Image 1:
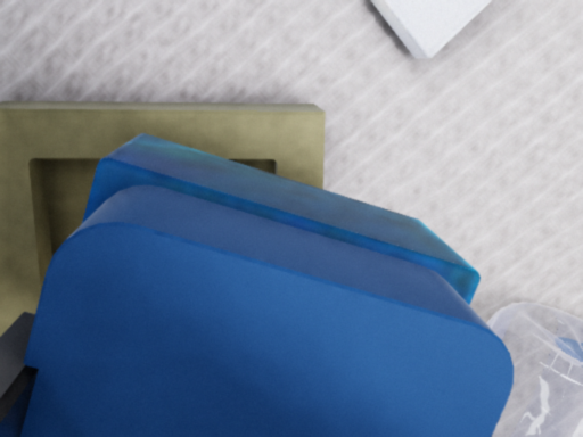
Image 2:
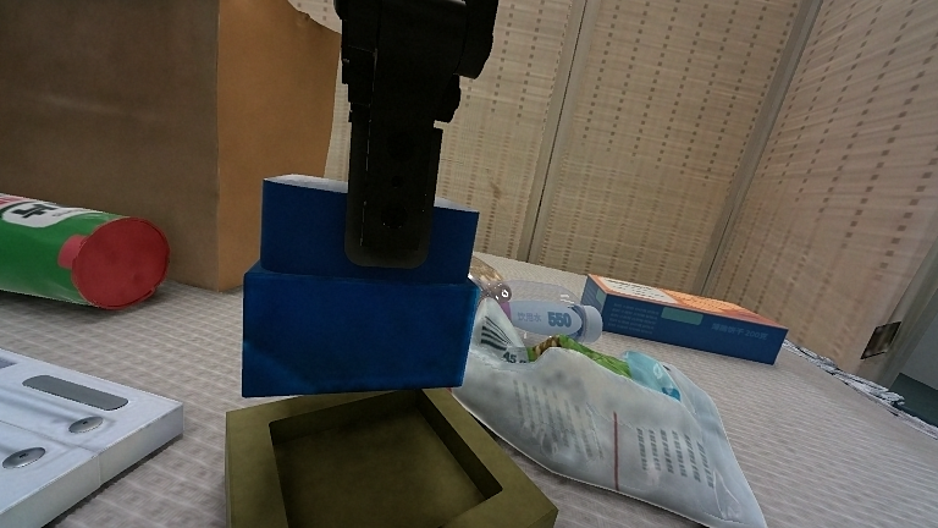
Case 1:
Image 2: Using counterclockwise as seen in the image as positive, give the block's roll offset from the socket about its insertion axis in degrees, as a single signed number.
-18
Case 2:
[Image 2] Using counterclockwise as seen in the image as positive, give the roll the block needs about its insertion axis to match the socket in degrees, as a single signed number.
18
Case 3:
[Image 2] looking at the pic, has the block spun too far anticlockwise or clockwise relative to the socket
clockwise
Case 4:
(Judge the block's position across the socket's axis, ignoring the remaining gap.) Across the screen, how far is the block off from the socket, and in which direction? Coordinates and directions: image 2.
13 mm to the left
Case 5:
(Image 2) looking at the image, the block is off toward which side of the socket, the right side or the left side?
the left side
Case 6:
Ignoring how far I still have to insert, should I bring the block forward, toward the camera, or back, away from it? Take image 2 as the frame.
I should bring it forward.
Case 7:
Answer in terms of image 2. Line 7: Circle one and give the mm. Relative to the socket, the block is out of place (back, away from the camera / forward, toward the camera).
Back, away from the camera, 20 mm
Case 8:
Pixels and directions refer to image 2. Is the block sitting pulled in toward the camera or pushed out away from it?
Pushed out away from the camera, 20 mm.
